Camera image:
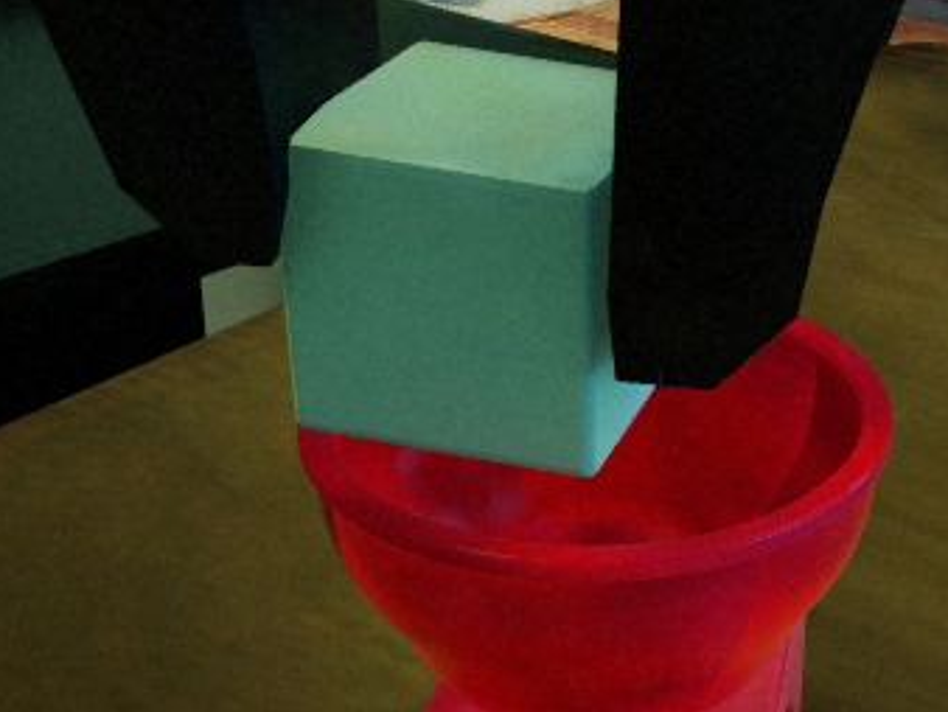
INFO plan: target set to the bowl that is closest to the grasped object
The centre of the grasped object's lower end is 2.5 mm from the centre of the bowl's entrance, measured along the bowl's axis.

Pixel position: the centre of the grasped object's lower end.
(505, 383)
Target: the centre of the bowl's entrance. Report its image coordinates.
(605, 398)
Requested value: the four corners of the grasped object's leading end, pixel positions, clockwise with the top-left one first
(291, 433), (431, 296), (691, 340), (593, 486)
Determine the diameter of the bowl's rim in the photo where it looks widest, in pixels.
535
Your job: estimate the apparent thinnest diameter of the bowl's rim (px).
255
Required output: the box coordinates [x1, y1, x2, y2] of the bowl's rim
[329, 287, 864, 541]
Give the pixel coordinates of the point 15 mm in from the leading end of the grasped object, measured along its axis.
(500, 209)
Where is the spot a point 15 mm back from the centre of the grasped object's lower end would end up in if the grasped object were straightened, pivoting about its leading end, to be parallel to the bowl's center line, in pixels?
(499, 208)
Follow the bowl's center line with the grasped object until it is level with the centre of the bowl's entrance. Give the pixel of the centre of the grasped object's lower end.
(506, 411)
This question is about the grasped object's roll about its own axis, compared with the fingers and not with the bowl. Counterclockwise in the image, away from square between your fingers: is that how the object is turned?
No
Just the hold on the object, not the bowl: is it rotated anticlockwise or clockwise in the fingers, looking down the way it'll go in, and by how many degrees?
Clockwise, 8.4°
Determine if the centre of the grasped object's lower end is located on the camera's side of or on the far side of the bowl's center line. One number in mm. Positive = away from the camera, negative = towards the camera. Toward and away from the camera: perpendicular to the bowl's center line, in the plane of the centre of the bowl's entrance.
-2
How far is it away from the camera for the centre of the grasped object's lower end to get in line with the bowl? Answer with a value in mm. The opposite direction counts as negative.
+2
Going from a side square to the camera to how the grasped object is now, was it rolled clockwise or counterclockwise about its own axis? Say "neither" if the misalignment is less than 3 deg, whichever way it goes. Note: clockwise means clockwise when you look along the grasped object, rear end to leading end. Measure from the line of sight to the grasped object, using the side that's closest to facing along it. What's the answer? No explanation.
Clockwise
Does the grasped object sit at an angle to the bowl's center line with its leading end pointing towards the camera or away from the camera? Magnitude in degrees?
1.2 deg away
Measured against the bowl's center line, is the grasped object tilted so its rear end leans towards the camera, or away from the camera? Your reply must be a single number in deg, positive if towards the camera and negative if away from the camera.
+1.2
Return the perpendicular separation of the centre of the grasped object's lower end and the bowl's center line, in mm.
8
